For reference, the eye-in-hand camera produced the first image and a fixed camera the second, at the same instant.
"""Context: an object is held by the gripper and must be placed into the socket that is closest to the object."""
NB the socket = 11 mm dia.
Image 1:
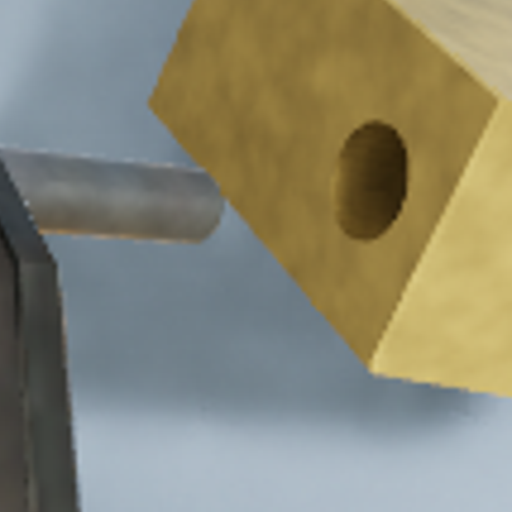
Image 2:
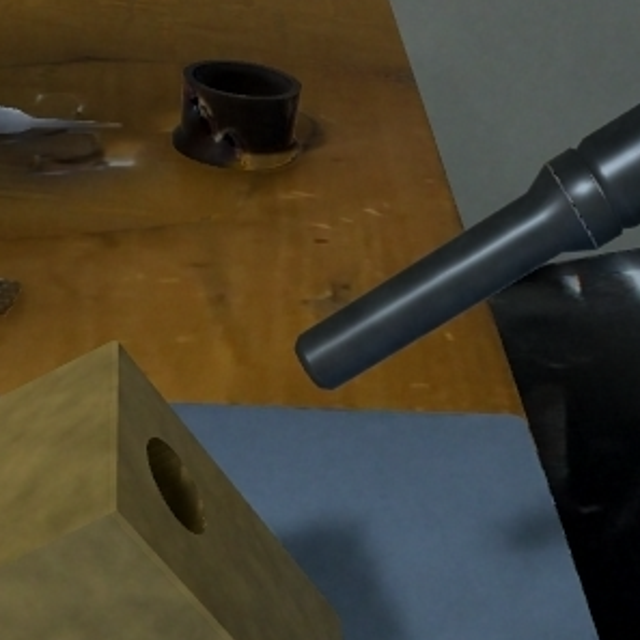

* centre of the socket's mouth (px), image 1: (369, 181)
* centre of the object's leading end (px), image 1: (205, 206)
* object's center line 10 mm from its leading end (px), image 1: (108, 197)
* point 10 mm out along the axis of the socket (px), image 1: (278, 161)
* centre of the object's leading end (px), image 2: (308, 367)
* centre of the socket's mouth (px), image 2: (177, 485)
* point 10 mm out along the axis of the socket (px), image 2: (263, 443)
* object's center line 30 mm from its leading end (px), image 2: (561, 212)
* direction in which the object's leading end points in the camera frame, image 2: [-0.86, 0.51, 0.08]
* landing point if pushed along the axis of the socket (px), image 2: (160, 440)
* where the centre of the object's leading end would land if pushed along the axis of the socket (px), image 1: (365, 238)
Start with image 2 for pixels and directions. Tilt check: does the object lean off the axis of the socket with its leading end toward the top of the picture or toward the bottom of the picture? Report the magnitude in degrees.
down, 5°
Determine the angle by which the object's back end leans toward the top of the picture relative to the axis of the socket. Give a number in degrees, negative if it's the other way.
5
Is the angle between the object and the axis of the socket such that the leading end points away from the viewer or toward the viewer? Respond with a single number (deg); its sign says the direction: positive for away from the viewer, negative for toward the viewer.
-1
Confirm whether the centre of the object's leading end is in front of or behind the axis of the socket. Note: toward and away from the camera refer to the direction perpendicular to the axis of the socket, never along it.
behind
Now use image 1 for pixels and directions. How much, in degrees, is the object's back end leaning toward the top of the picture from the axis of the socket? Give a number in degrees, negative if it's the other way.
-5
